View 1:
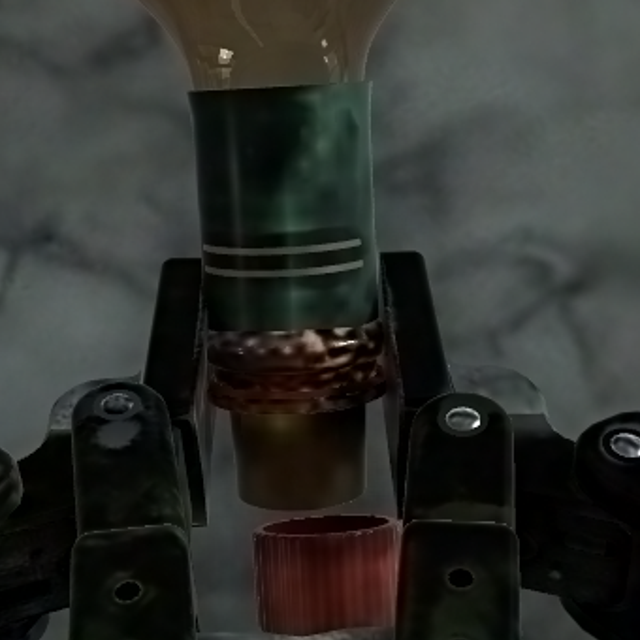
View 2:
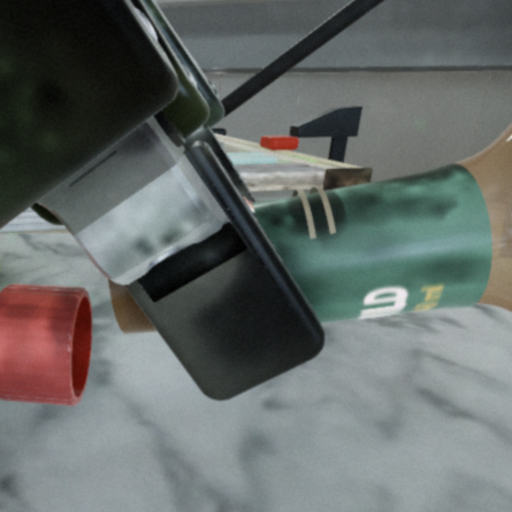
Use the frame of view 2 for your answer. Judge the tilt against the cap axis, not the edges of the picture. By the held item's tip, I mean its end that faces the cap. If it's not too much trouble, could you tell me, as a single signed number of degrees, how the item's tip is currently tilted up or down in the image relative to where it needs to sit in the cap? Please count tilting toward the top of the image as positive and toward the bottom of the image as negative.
-11°
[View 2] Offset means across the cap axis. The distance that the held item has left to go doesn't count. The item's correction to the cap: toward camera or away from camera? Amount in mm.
Away from camera, 2 mm.
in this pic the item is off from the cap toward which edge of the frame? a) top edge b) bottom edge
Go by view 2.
a
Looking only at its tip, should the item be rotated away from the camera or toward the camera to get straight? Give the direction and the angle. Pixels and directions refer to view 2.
Toward the camera, 5°
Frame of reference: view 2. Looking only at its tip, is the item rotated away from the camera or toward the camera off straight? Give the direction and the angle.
Away from the camera, 5°
